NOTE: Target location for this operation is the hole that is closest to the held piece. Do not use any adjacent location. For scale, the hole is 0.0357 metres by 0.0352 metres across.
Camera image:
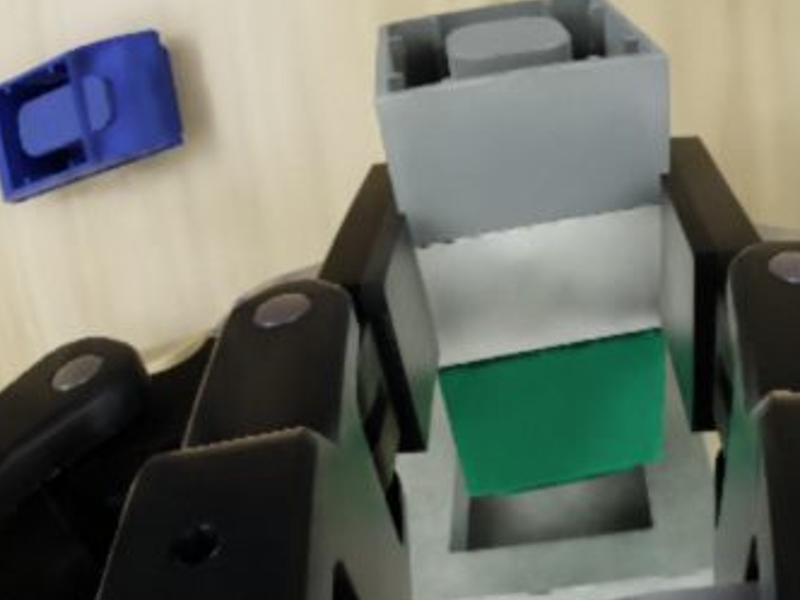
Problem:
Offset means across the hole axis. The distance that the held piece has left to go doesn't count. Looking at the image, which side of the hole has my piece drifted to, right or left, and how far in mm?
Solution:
Right, 2.3 mm
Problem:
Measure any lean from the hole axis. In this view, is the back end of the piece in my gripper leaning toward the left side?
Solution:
No
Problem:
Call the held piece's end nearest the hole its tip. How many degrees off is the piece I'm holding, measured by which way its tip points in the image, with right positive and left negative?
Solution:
-5°
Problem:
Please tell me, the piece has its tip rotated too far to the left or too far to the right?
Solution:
Too far to the left.
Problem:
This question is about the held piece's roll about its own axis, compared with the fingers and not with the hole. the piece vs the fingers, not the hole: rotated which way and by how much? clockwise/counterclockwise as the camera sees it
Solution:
counterclockwise, 9°
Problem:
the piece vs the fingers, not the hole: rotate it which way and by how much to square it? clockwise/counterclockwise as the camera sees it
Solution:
clockwise, 9°
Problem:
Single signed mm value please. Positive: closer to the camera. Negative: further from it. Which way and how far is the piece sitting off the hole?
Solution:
-1.4
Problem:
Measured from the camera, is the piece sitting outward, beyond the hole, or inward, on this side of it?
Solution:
Outward
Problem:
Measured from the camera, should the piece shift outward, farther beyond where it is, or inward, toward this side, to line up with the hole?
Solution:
Inward
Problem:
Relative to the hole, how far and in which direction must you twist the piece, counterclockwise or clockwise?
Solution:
Twist it 9° clockwise.
